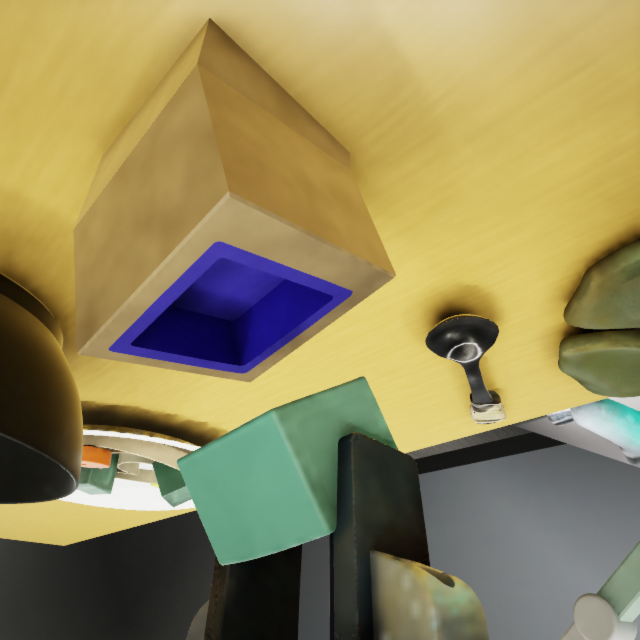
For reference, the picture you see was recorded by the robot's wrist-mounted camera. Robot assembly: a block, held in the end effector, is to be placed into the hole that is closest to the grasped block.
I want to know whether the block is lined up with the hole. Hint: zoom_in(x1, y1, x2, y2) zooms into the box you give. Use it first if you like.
zoom_in(80, 150, 470, 540)
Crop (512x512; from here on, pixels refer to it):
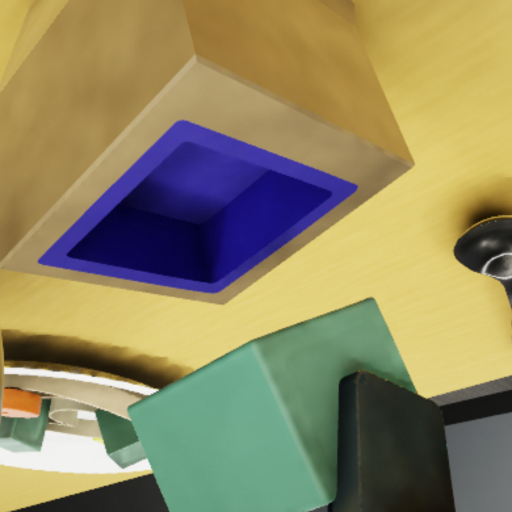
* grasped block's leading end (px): [250, 346]
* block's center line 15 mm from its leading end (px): [285, 425]
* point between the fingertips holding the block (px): [309, 416]
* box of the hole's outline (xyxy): [64, 136, 335, 285]
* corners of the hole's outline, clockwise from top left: [64, 256], [187, 136], [335, 193], [215, 285]
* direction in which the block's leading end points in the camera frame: [-0.43, -0.89, 0.17]
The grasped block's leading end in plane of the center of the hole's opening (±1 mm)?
no
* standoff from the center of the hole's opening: 23.6 mm
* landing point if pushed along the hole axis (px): [224, 236]
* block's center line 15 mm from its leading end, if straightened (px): [270, 429]
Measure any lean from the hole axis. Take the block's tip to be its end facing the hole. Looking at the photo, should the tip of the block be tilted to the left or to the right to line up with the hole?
To the right.
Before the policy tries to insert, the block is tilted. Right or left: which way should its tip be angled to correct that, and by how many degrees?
Right, 11 degrees
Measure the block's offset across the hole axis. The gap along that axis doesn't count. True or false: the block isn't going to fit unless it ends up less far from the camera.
True
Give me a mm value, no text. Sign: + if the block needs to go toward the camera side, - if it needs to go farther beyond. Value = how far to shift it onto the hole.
6.2
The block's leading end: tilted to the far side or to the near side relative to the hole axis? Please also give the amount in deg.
near side, 19 degrees
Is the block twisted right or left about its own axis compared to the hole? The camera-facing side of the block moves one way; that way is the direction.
left
